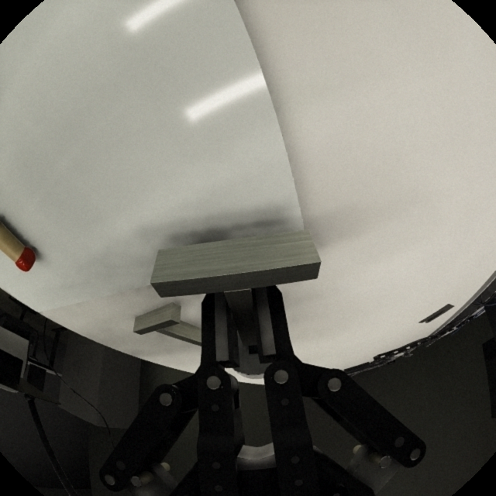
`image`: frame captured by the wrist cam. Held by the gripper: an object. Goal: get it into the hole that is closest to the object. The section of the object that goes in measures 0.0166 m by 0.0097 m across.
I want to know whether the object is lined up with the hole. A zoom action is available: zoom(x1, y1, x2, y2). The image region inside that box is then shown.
zoom(190, 270, 300, 380)
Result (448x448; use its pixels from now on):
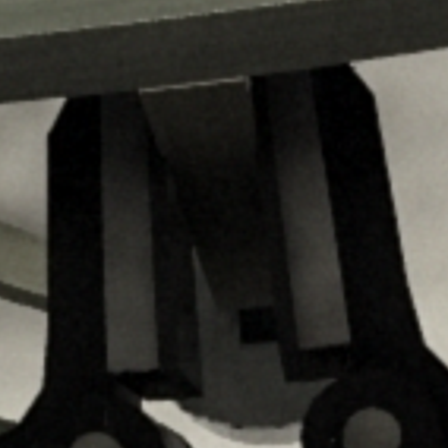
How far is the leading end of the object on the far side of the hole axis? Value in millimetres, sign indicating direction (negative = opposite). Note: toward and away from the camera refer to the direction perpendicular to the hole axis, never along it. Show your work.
Leading end at [246, 258], hole at [259, 293]
Gap along the axis ≈ 22.2 mm
Pushed straight in, it lands at [258, 296]
Its miss has a component of 3.2 px nearer to the camera
Scale that way ≈ 5.5 px/mm
Offset = 3.2 / 5.5 = 0.6 mm
=> -0.6
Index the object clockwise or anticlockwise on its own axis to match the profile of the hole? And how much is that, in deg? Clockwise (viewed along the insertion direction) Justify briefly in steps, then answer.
Across its leading end, its midline runs from [214, 261] to [279, 254]
Matched to the hole, that would run from [214, 260] to [279, 254]
So it's rolled about 2° anticlockwise
=> 2° clockwise
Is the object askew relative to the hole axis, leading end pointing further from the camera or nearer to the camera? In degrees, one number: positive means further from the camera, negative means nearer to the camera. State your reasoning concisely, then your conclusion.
Leading end at [246, 258]
50 mm back along its center line: [200, 70]
If it were straight, that would be at [200, 104]
The difference has a component of 33.3 px further from the camera
At about 8.56 px/mm, that's 33.3 / 8.56 = 3.9 mm
Its tail end leans asin(3.9 / 50) = 4° that way, so its leading end points nearer to the camera
=> -4
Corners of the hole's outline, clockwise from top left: [224, 247], [287, 241], [296, 339], [230, 345]
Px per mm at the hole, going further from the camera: 5.5
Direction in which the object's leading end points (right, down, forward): [0.10, 0.70, 0.71]
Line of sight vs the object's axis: 23°
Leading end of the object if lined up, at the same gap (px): [247, 253]
